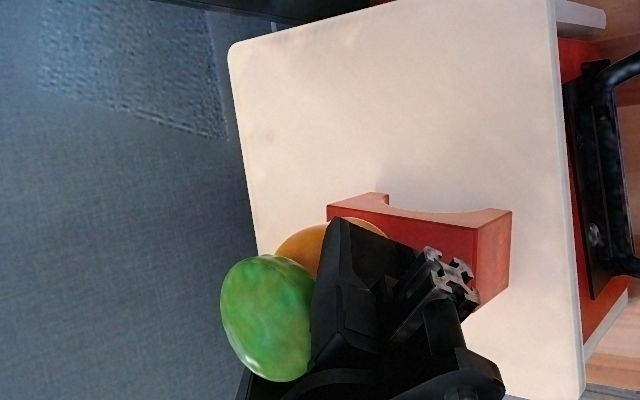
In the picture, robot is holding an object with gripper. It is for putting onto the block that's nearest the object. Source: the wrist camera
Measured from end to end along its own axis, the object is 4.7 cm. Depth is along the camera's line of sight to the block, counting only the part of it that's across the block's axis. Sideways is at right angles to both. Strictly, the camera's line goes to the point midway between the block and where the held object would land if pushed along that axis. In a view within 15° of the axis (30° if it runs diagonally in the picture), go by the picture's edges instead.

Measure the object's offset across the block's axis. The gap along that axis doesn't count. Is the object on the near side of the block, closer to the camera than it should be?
Yes
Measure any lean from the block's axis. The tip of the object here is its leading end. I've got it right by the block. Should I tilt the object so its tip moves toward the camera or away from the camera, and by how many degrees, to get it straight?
Tip toward the camera, 3.5°
